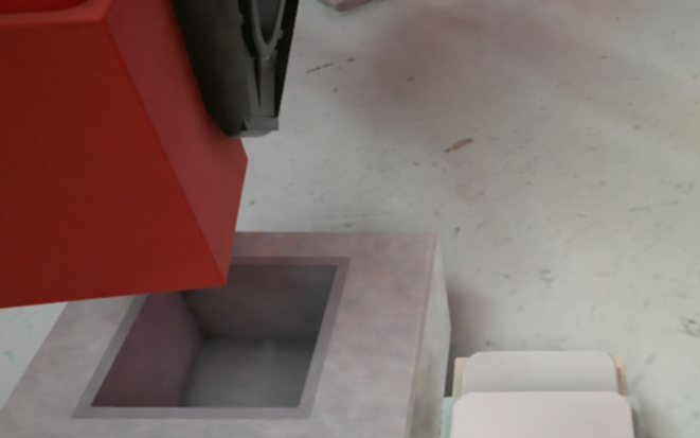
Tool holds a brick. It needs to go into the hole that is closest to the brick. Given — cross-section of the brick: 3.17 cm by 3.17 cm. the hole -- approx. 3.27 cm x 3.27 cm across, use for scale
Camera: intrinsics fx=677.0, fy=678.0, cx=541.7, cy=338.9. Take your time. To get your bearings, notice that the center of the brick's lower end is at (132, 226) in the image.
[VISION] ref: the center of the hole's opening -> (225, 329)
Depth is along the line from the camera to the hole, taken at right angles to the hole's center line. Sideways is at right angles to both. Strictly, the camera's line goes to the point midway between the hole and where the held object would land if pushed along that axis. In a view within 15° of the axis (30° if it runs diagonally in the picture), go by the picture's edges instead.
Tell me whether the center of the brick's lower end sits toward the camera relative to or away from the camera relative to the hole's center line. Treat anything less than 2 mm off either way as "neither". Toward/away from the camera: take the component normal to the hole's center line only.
away

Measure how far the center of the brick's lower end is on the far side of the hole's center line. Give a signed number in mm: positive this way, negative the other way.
9

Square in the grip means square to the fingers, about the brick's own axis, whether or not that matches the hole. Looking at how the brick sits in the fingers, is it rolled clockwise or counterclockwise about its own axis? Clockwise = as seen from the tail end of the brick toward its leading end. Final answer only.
counterclockwise

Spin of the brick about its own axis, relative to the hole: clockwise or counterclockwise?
counterclockwise

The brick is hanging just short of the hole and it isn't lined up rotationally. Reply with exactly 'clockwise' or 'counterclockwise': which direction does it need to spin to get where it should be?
clockwise
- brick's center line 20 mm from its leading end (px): (68, 109)
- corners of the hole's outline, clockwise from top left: (164, 263), (338, 264), (298, 407), (89, 407)
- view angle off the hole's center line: 47°
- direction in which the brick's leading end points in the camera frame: [-0.02, 0.65, 0.76]
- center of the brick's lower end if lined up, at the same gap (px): (182, 246)
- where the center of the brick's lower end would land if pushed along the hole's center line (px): (180, 309)
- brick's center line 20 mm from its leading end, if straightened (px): (66, 110)
